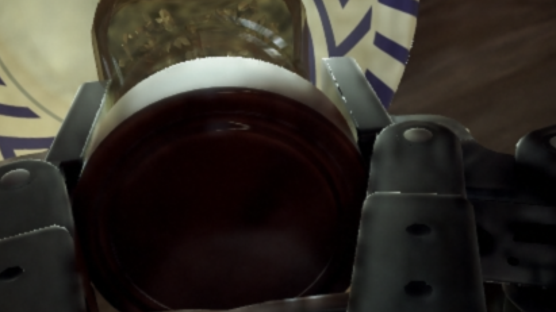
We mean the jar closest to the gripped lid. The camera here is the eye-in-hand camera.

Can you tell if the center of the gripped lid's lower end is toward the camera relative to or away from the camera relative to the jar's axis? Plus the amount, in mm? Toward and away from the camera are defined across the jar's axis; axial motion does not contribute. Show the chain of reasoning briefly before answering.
Leading end at (224, 187), jar at (216, 148)
Gap along the axis ≈ 14.2 mm
Pushed straight on, it lands at (218, 145)
Its miss has a component of 2.4 px toward the camera
Scale that way ≈ 5.03 px/mm
Offset = 2.4 / 5.03 = 0.5 mm
Answer: toward, 0.5 mm
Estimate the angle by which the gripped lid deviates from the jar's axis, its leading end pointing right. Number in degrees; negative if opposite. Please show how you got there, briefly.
Leading end at (224, 187)
10 mm back along its center line: (226, 222)
If it were straight, that would be at (230, 223)
The difference has a component of 4.0 px left
At about 7.02 px/mm, that's 4.0 / 7.02 = 0.6 mm
Its back end leans asin(0.6 / 10) = 3° that way, so its leading end points right
Answer: 3
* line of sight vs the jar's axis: 28°
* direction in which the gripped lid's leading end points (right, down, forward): [-0.06, -0.47, 0.88]
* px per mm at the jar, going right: 5.7
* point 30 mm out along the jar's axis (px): (231, 250)
